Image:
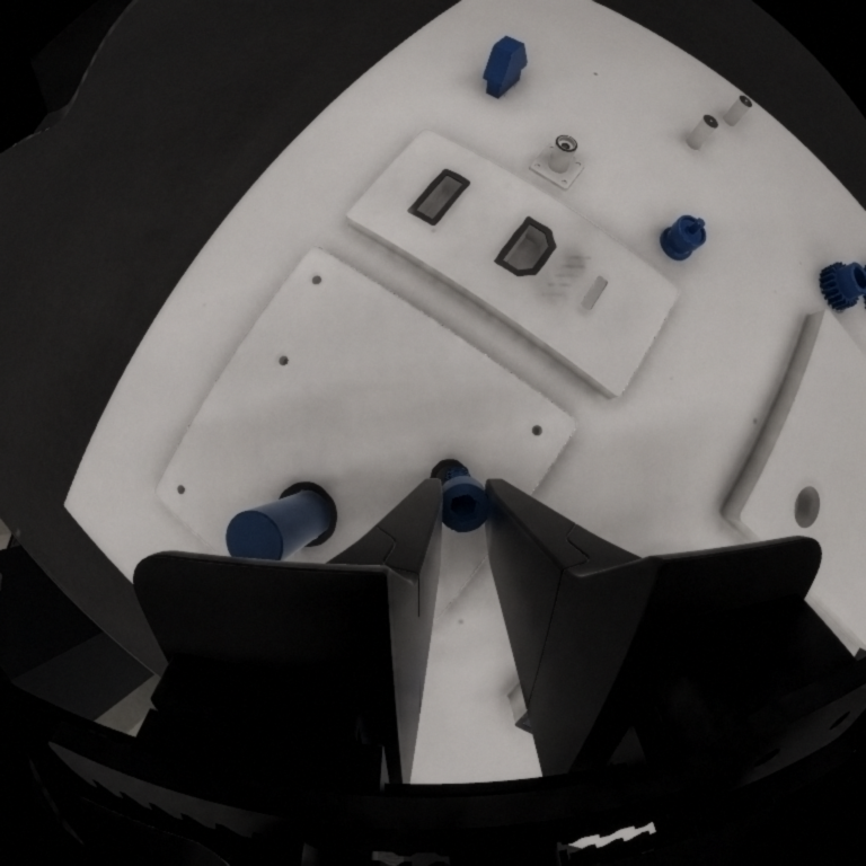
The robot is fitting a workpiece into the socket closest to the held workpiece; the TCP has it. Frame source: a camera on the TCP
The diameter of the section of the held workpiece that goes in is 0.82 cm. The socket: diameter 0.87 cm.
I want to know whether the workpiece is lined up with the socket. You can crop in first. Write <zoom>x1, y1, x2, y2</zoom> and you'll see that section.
<zoom>400, 440, 520, 560</zoom>
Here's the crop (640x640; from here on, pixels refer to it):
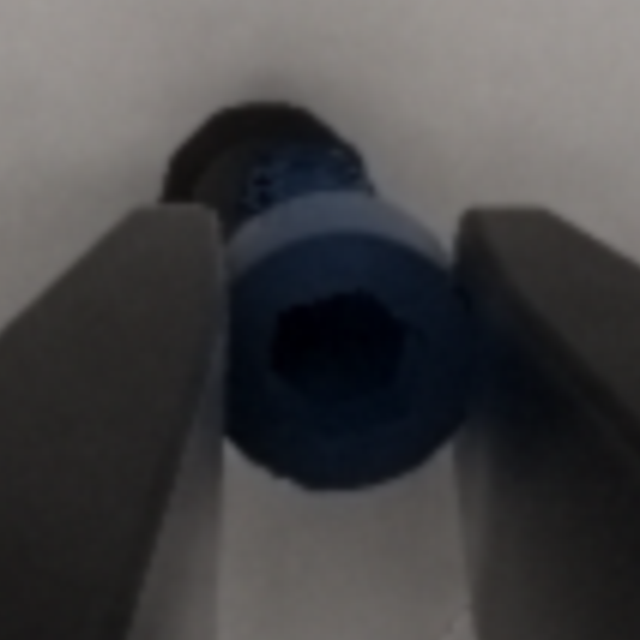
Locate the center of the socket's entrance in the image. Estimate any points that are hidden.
[266, 210]
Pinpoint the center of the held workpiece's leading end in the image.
[305, 210]
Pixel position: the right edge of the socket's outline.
[341, 210]
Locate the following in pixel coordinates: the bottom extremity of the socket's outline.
[266, 284]
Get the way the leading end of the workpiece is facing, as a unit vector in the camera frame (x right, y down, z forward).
[0.00, -0.15, 0.99]
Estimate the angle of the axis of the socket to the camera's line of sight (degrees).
5
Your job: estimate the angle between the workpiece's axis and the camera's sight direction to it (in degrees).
15
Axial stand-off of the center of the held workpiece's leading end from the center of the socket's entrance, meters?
Can't tell exactly when looking along the axis: about 0.000 to 0.010 m. A look from the side would settle it.
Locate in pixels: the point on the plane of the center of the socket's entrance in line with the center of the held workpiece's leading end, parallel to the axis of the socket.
[303, 203]
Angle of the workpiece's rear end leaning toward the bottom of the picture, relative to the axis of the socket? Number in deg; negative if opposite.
10
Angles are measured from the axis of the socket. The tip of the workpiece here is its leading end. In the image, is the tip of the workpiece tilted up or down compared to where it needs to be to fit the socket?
up
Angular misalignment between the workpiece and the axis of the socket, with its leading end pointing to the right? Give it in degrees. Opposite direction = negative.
-2
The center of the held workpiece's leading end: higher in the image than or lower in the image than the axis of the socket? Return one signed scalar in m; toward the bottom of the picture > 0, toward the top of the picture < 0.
0.000
